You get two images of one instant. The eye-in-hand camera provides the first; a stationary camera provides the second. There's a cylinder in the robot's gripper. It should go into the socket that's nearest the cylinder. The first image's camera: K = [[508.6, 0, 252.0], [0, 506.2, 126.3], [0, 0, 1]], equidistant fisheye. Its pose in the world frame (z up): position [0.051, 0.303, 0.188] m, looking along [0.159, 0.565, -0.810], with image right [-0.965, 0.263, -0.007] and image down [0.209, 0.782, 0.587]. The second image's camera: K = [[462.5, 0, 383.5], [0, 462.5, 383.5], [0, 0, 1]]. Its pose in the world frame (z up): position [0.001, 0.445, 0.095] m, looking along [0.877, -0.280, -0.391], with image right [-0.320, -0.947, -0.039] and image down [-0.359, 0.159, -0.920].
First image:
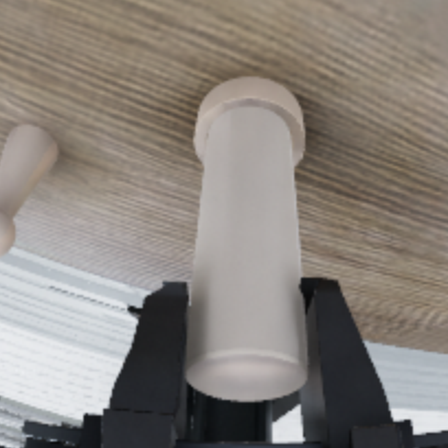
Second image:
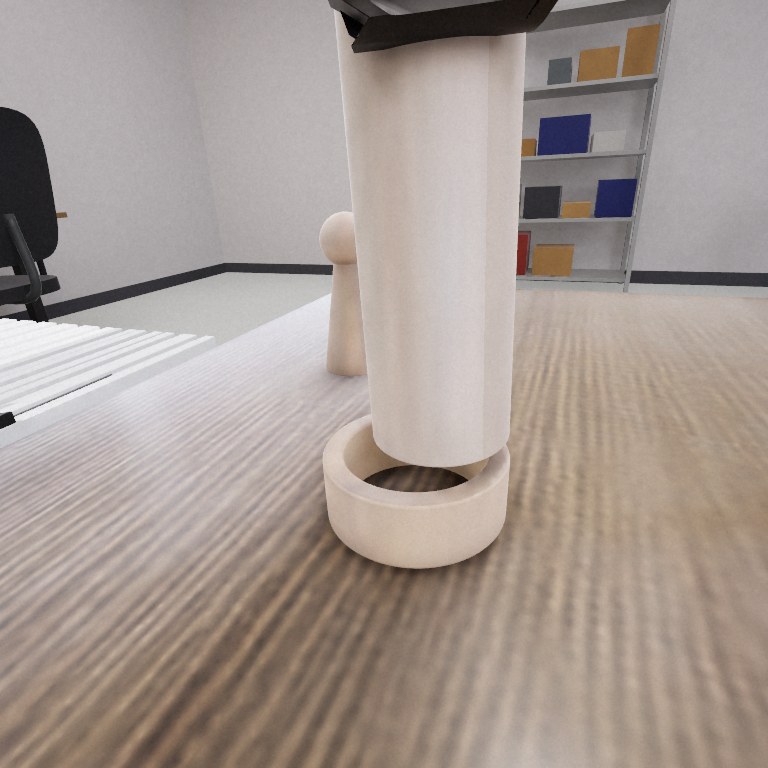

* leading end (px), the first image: (249, 139)
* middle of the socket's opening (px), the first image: (249, 145)
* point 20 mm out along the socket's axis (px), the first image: (249, 181)
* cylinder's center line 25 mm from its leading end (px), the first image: (248, 189)
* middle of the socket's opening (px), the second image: (414, 447)
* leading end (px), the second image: (440, 430)
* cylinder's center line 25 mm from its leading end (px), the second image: (436, 318)
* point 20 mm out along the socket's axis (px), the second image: (413, 361)
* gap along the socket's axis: 3.7 mm
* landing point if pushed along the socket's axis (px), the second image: (439, 445)
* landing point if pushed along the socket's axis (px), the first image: (249, 132)
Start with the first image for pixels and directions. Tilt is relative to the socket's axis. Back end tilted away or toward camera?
away
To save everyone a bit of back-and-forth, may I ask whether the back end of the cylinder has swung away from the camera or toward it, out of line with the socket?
Away
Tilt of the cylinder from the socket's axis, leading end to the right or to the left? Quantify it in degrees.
0°
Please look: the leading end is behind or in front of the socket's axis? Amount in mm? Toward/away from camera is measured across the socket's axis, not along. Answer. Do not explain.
5.6 mm in front
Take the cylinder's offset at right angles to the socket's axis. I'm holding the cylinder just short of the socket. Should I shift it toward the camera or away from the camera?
I should shift it away from the camera.
